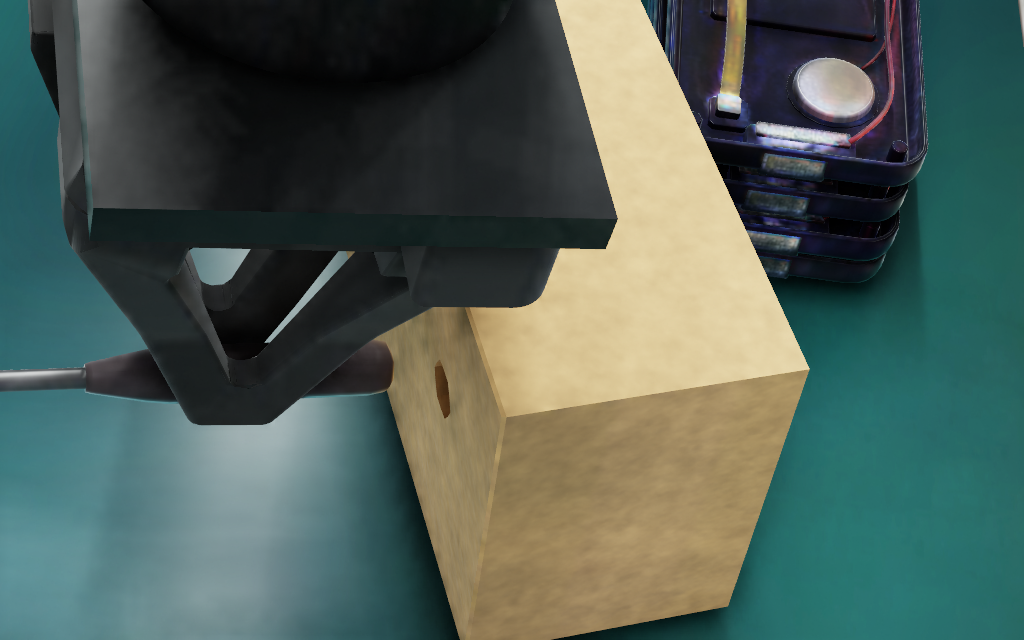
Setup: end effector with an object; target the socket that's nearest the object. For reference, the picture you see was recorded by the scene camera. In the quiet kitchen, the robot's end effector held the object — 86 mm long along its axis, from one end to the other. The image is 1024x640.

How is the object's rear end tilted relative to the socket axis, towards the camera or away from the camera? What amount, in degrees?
Towards, 5 degrees
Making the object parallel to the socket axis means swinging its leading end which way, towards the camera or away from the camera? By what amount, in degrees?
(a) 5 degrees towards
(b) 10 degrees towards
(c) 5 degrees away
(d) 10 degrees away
a
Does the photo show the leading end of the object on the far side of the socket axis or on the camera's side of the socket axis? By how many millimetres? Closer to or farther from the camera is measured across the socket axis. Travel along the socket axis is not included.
Far side, 3 mm
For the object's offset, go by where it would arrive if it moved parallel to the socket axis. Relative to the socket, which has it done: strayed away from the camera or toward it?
away
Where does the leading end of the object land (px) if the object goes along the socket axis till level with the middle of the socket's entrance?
(434, 360)
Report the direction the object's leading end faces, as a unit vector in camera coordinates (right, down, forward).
[0.95, -0.03, 0.32]
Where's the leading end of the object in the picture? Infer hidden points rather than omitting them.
(389, 366)
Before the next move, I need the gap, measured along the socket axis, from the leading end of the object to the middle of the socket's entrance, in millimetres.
8 mm
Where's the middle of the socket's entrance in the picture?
(442, 389)
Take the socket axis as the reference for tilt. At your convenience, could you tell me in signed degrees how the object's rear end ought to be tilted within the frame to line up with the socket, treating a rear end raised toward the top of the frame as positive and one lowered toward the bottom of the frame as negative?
-6°
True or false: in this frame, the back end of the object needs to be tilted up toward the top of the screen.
False
